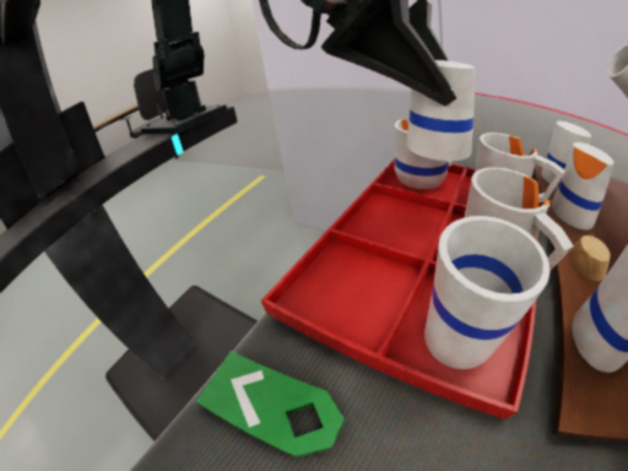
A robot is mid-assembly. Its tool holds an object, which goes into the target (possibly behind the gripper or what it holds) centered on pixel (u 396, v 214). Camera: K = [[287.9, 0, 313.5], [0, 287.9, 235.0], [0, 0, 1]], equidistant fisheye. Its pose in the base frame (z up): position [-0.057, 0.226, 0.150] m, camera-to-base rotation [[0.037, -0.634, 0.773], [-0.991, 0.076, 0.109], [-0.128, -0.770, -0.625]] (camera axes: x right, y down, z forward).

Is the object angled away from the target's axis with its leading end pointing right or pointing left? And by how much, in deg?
1 deg left
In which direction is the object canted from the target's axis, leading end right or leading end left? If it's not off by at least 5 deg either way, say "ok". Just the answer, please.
ok
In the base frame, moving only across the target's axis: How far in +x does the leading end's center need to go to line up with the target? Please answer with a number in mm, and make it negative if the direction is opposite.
-16.9
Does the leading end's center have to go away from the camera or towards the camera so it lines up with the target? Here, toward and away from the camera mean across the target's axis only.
Towards
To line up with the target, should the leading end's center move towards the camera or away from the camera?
Towards
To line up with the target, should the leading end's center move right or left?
Left
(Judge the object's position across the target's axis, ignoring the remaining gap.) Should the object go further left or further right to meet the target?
left
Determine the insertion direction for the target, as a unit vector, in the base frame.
[0.00, 0.00, -1.00]
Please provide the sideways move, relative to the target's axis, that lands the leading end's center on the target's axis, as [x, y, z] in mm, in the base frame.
[-16.9, 37.3, 0.0]
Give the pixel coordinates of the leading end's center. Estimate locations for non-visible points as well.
(439, 147)
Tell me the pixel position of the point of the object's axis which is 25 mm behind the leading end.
(441, 116)
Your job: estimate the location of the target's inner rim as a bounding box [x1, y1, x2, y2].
[332, 184, 451, 258]
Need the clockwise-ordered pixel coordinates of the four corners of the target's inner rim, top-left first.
(373, 184), (451, 202), (426, 258), (332, 228)
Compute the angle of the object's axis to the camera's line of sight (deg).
68
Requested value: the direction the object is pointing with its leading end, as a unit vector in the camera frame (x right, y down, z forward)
[0.12, 0.77, 0.63]
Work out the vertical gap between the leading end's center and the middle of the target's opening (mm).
50.1
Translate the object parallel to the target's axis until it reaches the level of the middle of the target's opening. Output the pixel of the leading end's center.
(433, 200)
